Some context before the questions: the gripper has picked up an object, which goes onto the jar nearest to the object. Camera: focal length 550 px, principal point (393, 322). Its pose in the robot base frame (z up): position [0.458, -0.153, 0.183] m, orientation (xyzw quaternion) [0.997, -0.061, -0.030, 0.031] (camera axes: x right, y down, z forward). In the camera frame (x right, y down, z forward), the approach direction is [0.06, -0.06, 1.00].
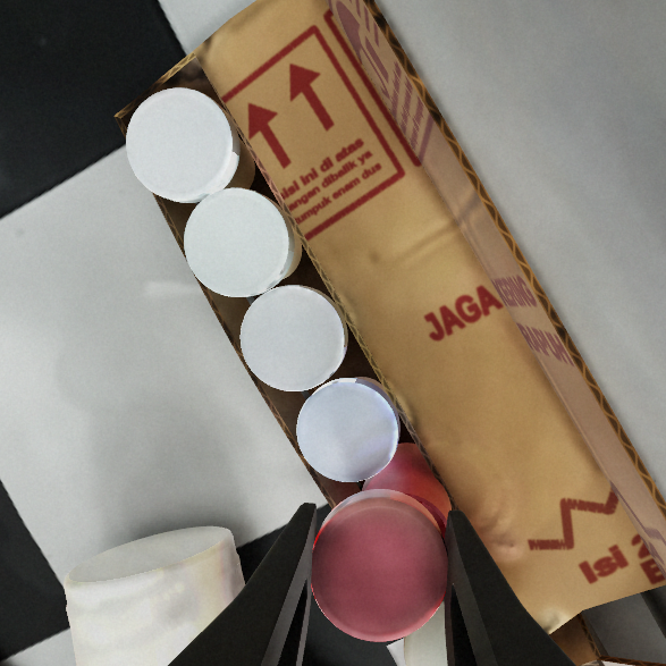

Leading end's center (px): (379, 555)
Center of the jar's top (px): (401, 543)
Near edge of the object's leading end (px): (387, 488)
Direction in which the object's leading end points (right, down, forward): [-0.02, 0.09, 1.00]
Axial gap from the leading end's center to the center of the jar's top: 7 mm
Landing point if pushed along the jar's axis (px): (381, 542)
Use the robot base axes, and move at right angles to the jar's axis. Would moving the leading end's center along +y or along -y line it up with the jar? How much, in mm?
-y, 1 mm
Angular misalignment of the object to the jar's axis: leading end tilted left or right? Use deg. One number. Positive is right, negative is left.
-3
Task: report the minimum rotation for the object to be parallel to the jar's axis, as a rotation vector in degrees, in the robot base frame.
[8, -5, 0]
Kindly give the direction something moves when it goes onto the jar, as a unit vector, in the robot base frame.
[0.00, 0.00, -1.00]
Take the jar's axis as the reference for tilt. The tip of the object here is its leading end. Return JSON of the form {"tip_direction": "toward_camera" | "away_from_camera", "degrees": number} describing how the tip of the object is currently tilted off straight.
{"tip_direction": "away_from_camera", "degrees": 9}
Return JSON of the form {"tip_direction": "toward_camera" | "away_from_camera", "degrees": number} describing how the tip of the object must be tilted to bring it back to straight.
{"tip_direction": "toward_camera", "degrees": 9}
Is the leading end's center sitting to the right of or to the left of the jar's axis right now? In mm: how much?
Left, 5 mm
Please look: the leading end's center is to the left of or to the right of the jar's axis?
Left
